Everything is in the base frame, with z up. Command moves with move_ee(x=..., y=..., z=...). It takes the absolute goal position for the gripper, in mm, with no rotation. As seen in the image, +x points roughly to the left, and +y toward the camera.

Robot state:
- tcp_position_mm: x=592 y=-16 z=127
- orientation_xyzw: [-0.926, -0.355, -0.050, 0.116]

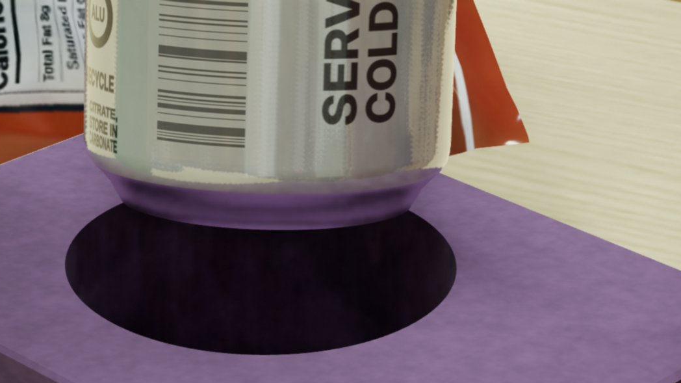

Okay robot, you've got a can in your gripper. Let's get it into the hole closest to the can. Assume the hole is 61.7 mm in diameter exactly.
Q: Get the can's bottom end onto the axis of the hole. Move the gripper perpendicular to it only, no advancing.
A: move_ee(x=593, y=-12, z=127)

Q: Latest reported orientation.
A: [-0.926, -0.355, -0.050, 0.116]

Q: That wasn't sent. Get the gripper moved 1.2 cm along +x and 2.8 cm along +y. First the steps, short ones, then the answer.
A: Now at x=592 y=-16 z=127
Move by x=12 y=28 z=0
x: 592 + 12 = 604
y: -16 + 28 = 12
z: 127 + 0 = 127
=> move_ee(x=604, y=12, z=127)
